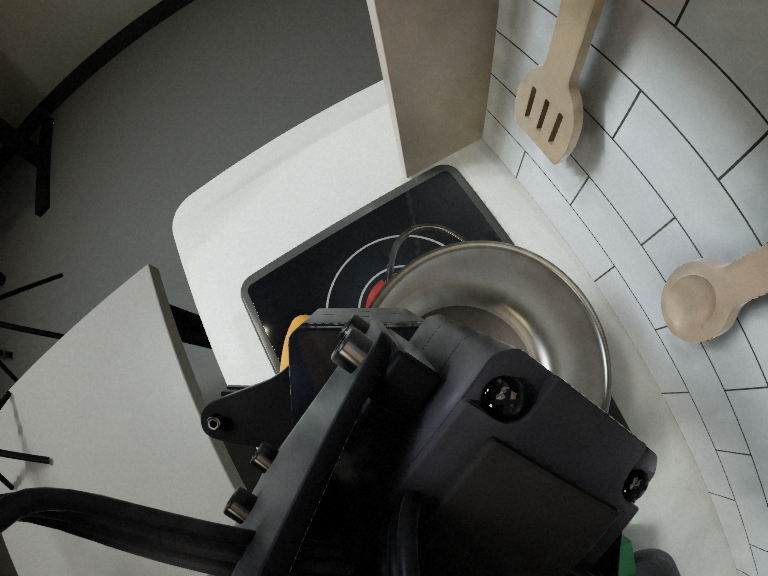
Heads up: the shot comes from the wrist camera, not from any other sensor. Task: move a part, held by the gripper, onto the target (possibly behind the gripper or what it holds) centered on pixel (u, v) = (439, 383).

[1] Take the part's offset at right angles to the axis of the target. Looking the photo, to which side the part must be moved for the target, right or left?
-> Left
